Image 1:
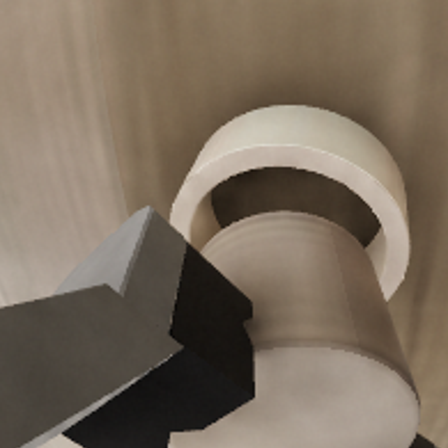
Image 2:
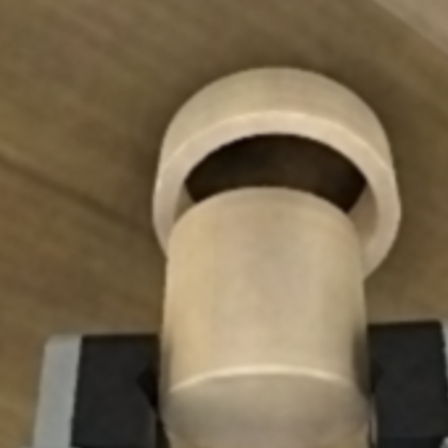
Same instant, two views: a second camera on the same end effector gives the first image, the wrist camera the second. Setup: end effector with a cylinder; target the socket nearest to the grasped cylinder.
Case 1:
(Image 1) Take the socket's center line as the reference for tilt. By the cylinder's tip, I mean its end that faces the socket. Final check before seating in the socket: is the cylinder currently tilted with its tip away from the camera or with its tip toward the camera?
It is tilted with its tip 10° away from the camera.
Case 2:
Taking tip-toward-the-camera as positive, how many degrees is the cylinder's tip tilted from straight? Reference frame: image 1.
-10 degrees
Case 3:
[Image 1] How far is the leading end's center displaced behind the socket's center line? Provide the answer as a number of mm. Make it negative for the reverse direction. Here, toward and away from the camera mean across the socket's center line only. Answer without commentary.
1.9
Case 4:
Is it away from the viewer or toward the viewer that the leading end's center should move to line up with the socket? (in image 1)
Toward
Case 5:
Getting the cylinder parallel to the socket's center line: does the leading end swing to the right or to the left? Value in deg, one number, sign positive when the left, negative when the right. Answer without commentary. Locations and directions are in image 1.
-9
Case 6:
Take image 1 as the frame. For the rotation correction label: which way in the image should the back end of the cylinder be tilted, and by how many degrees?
Left, 9°
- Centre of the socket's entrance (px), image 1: (286, 252)
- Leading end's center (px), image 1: (283, 291)
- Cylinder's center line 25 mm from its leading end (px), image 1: (292, 413)
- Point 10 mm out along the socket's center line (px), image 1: (277, 295)
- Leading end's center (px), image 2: (263, 245)
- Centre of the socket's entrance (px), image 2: (275, 219)
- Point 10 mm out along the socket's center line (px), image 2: (276, 261)
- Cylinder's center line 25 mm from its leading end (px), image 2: (265, 392)
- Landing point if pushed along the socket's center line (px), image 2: (264, 215)
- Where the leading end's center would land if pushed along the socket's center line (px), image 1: (288, 262)
